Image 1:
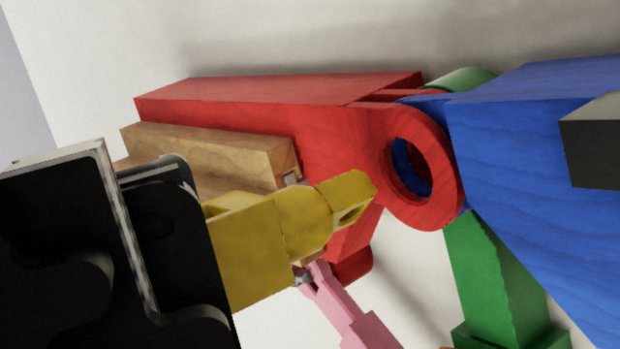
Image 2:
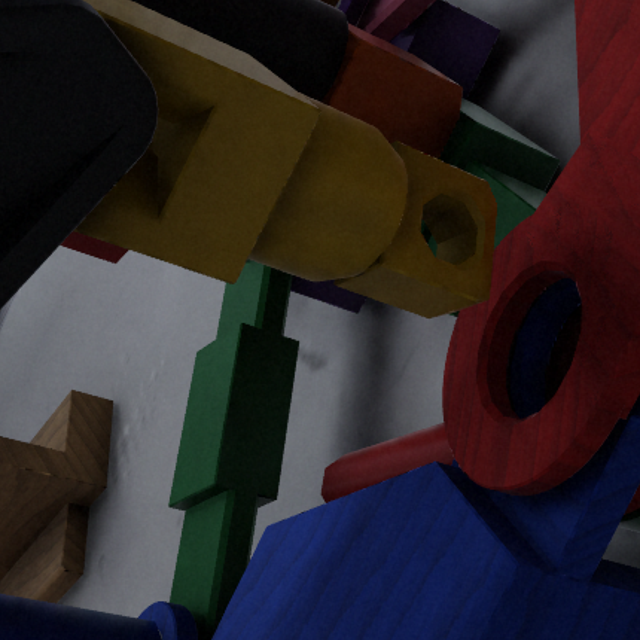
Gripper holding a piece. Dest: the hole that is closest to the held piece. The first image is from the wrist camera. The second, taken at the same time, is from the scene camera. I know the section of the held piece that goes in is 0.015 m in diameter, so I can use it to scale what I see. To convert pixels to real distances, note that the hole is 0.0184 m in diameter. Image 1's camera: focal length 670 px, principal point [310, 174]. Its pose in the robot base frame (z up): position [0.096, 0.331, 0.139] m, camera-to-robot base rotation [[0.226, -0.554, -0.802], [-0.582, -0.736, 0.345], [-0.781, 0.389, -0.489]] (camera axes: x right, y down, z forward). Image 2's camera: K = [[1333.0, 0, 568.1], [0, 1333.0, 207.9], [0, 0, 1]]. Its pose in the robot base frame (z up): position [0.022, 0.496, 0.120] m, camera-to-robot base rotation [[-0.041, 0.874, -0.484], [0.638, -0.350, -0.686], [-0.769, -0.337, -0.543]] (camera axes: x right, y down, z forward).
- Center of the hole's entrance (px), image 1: [404, 171]
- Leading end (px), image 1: [363, 192]
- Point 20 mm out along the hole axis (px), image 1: [348, 202]
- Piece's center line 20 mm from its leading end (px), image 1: [303, 218]
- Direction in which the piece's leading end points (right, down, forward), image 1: [0.81, -0.32, 0.49]
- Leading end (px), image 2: [477, 257]
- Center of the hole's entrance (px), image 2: [527, 341]
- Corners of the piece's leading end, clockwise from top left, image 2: [462, 214], [503, 196], [494, 304], [452, 319]
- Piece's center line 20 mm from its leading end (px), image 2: [335, 200]
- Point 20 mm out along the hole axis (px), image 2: [386, 290]
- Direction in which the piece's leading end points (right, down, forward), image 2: [0.73, 0.33, 0.60]
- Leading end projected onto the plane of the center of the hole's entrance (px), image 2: [543, 283]
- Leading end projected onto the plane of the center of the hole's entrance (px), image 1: [390, 178]

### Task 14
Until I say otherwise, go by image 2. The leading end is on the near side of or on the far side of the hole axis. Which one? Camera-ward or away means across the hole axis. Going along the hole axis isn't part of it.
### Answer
Far side

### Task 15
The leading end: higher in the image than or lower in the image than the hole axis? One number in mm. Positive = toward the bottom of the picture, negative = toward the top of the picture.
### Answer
-7.1

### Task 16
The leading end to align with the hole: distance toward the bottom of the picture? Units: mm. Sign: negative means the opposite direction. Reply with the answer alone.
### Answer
7.1

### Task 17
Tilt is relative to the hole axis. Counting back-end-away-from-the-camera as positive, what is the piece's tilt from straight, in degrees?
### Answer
-4 degrees

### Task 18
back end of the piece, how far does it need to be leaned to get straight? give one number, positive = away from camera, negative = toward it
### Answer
+4°

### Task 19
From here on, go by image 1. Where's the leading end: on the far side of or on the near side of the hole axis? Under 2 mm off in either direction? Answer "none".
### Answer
Far side

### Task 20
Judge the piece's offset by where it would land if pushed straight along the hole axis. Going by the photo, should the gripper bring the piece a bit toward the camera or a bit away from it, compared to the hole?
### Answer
A bit toward the camera, 7.2 mm.
